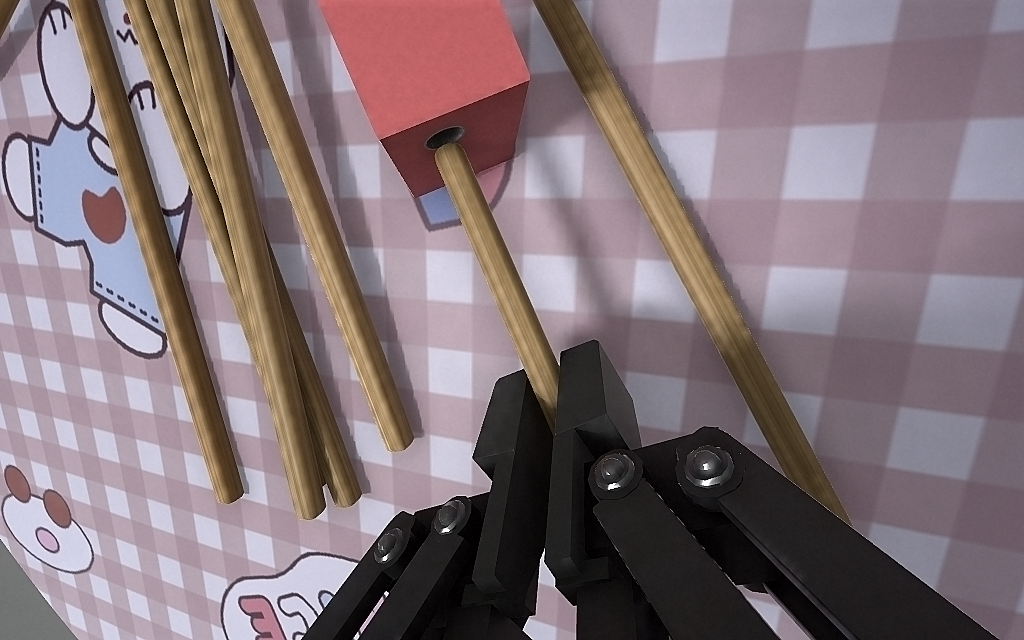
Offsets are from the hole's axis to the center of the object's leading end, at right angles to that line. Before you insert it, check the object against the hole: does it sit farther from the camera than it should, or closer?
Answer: Farther
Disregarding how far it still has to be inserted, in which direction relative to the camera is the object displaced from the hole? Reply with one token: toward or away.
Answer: away
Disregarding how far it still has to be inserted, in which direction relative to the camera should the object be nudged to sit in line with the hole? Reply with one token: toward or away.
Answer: toward
